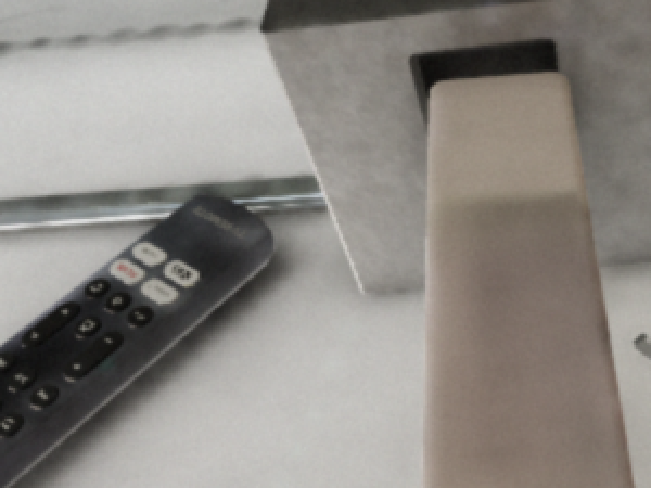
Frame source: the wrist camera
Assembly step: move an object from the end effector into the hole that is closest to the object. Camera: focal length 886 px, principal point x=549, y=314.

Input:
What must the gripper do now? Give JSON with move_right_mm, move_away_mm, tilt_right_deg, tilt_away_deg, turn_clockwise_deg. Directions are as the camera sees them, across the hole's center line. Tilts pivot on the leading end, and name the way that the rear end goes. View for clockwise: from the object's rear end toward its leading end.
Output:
{"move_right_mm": -3.3, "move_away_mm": -4.2, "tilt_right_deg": 0, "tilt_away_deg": 1, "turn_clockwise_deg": -3}
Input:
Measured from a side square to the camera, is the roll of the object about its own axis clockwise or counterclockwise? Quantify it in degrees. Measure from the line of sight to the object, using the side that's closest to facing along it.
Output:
counterclockwise, 3°
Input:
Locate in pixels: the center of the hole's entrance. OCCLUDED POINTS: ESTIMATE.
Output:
x=489, y=93
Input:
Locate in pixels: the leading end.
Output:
x=502, y=116
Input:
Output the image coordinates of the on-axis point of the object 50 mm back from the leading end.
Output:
x=509, y=253
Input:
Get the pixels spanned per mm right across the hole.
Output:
3.9
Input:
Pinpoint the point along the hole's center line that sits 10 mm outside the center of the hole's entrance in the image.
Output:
x=489, y=118
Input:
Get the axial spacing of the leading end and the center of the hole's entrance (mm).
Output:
4.0 mm
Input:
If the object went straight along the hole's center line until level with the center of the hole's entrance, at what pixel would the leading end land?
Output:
x=502, y=107
